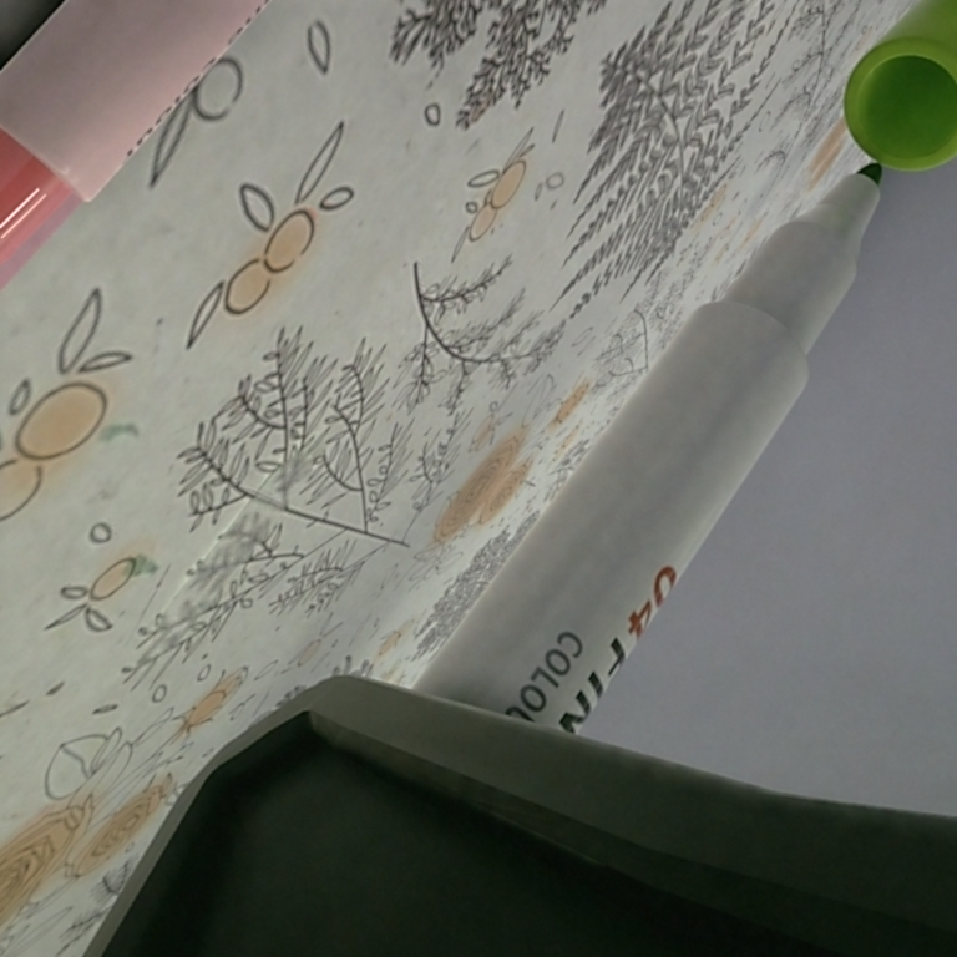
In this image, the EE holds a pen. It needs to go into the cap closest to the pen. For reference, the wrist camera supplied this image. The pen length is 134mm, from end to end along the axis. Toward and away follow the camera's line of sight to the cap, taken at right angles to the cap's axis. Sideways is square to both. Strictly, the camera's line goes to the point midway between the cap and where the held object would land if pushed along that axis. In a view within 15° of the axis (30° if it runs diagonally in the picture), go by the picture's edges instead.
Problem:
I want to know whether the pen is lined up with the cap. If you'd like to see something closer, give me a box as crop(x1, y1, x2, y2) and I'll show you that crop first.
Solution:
crop(477, 0, 957, 480)
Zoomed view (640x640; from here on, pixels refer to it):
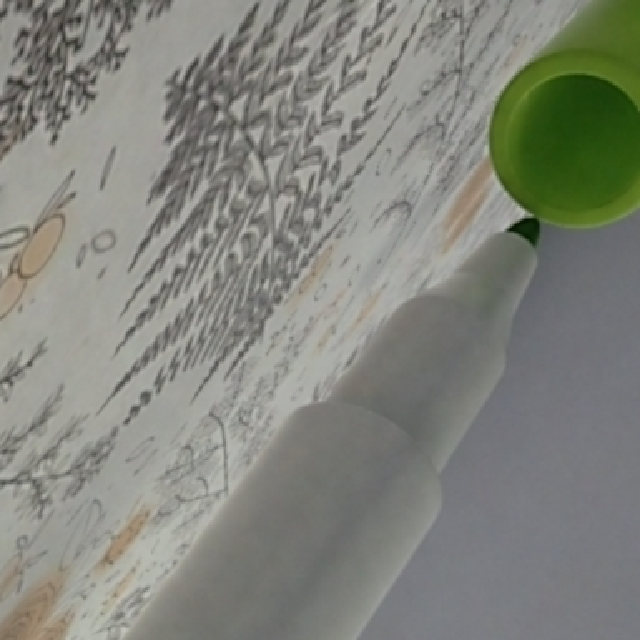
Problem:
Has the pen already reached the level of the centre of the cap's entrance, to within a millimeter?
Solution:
Yes
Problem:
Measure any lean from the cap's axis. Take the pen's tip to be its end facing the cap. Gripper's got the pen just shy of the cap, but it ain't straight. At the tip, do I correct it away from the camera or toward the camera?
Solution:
Away
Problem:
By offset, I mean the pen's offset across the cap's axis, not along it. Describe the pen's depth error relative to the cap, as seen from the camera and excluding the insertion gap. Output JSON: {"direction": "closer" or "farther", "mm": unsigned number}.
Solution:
{"direction": "farther", "mm": 5.1}
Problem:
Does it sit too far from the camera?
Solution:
Yes.
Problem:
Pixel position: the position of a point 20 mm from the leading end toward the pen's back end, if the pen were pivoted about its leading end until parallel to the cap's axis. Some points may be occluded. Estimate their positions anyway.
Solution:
[389, 375]
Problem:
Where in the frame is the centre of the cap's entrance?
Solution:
[574, 143]
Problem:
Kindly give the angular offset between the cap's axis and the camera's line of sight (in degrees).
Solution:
30
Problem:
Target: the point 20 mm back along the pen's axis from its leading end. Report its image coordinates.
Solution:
[388, 427]
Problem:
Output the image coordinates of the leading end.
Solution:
[534, 219]
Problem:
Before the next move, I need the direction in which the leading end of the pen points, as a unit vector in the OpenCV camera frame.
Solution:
[0.57, -0.72, 0.38]
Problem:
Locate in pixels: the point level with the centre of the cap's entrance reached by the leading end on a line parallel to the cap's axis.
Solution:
[538, 215]
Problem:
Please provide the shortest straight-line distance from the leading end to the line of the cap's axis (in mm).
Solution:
5.3
